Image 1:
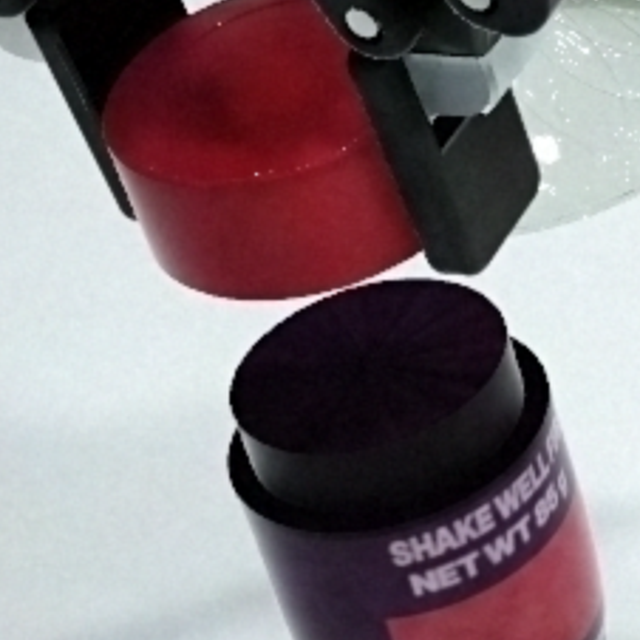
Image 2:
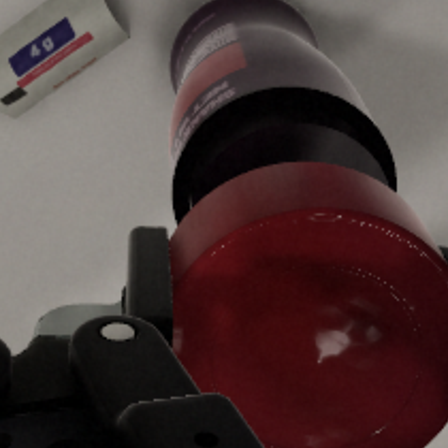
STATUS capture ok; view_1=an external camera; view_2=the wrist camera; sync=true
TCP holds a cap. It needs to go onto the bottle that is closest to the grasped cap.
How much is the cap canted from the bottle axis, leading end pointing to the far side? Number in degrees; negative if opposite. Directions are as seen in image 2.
3.2

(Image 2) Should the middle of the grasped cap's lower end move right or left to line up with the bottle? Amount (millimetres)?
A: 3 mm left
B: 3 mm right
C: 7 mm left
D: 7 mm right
B

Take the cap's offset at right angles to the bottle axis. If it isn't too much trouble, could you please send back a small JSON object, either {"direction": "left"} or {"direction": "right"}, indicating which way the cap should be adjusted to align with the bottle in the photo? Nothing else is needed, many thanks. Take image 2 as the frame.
{"direction": "right"}

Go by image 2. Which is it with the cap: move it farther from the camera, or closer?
Move it farther from the camera, 3 mm.
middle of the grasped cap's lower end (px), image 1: (321, 188)
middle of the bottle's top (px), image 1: (368, 362)
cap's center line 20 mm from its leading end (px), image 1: (278, 69)
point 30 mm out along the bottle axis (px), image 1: (311, 194)
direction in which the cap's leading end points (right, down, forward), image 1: [0.19, 0.75, 0.63]
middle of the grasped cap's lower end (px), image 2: (298, 294)
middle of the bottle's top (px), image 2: (291, 217)
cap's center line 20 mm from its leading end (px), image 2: (315, 359)
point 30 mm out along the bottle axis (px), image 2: (316, 295)
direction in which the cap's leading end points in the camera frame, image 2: [-0.01, -0.26, 0.96]
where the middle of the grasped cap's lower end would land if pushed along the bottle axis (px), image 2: (274, 209)
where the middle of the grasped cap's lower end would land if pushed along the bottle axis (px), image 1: (383, 372)

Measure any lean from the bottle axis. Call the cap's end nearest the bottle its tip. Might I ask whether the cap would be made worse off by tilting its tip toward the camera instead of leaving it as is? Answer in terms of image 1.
No

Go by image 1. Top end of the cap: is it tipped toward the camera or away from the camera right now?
toward
